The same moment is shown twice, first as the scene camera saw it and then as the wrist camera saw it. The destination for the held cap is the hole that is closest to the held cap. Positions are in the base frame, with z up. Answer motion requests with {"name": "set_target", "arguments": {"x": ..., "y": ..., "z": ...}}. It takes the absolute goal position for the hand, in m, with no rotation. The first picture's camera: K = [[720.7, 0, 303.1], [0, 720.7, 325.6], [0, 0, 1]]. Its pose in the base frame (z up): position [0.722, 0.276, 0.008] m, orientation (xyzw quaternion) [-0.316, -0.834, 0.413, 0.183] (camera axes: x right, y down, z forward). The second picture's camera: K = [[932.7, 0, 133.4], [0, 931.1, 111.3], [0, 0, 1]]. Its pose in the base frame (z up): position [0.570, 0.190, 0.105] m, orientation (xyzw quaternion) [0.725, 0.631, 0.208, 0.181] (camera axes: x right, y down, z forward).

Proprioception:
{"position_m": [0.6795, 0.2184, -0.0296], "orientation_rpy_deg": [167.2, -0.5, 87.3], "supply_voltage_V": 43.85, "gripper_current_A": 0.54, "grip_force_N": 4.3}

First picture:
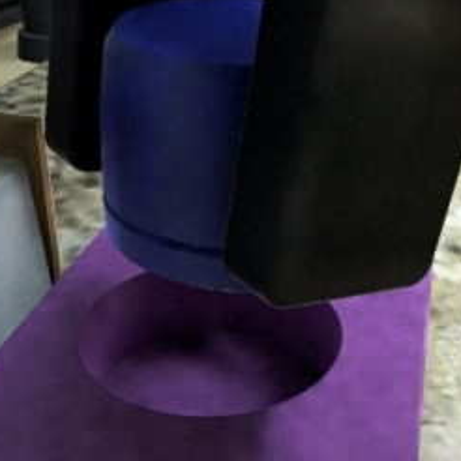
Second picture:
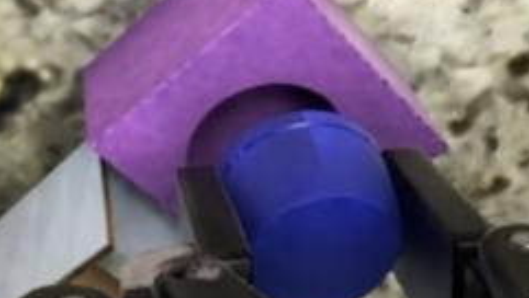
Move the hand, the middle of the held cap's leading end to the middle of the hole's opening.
{"name": "set_target", "arguments": {"x": 0.6833, "y": 0.2159, "z": -0.0443}}
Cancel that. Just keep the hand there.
{"name": "set_target", "arguments": {"x": 0.6795, "y": 0.2184, "z": -0.0296}}
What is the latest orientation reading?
[167.2, -0.5, 87.3]
